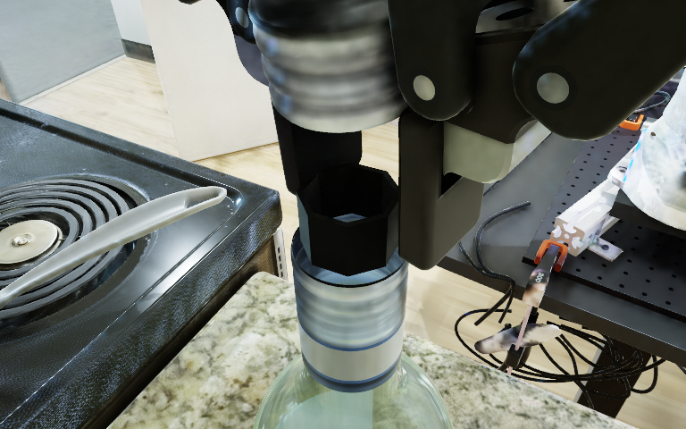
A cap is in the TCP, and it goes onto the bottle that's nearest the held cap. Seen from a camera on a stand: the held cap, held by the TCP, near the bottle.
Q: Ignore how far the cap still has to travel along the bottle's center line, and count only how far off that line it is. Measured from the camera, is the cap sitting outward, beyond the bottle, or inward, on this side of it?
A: Inward
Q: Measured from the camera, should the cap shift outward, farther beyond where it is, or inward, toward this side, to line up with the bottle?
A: Outward
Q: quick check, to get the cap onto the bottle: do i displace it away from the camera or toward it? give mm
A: away from the camera, 5 mm
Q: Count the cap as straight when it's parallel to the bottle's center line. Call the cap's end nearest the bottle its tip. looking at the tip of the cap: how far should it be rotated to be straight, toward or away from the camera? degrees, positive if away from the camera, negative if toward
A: -7°
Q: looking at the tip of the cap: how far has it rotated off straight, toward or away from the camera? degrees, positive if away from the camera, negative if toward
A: +7°
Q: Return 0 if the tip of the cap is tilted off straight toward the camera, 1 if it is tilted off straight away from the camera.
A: 1
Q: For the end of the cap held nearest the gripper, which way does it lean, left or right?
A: left
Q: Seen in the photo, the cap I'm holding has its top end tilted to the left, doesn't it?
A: Yes
